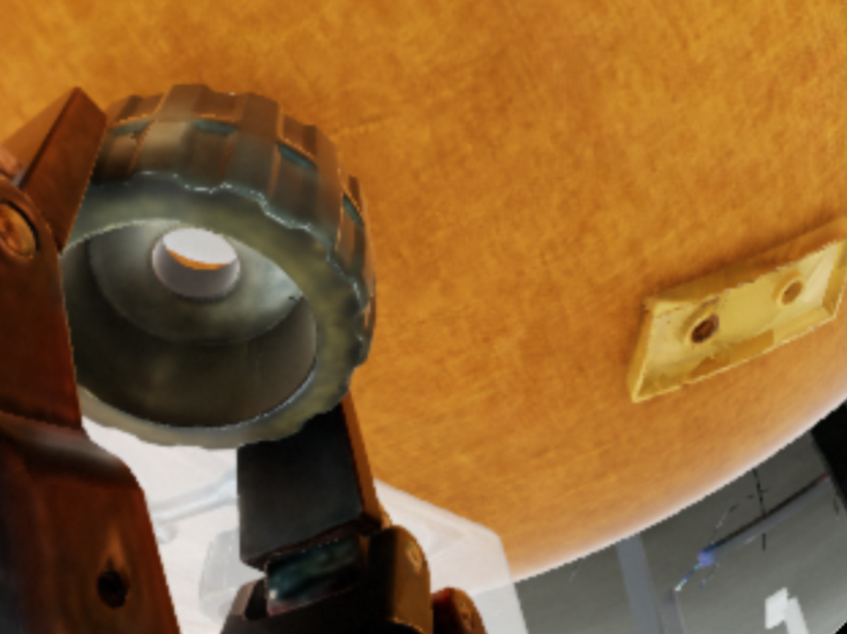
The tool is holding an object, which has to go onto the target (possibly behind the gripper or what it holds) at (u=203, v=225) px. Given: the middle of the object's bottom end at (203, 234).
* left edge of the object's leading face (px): (49, 187)
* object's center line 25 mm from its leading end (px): (179, 320)
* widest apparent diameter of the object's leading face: 323 px
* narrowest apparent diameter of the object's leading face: 266 px
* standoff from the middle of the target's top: 2.3 mm
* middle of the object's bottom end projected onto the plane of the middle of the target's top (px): (205, 227)
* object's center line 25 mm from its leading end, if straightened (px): (175, 325)

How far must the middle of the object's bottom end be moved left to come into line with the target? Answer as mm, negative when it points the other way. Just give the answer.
0.5

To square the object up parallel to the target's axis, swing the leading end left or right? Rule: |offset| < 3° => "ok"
ok

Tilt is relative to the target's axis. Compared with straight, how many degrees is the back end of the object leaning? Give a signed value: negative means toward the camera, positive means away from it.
-3°

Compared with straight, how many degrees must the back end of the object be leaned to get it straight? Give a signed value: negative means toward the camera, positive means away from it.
+3°
